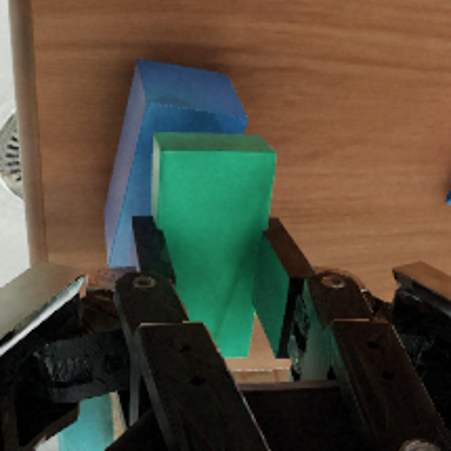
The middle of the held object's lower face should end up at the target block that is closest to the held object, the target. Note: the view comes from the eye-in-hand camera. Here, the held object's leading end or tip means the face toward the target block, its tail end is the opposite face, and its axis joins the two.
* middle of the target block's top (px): (173, 198)
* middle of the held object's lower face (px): (200, 238)
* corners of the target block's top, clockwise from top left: (146, 101), (250, 118), (194, 276), (106, 267)
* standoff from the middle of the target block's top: 1.9 cm
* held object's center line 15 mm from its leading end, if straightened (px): (208, 275)
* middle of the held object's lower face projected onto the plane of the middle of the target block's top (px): (190, 197)

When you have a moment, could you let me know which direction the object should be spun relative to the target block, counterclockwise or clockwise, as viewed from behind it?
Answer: Clockwise

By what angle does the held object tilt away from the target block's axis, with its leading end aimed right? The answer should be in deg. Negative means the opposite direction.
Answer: -2.7

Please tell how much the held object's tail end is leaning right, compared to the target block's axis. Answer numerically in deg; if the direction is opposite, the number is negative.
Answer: +2.7

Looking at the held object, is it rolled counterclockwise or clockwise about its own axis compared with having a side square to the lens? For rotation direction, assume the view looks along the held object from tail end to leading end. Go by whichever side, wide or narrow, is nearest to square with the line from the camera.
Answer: clockwise

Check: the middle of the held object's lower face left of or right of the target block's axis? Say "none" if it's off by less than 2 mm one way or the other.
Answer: right

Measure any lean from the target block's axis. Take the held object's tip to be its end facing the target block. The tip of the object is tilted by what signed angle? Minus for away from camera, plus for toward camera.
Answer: -12.9°
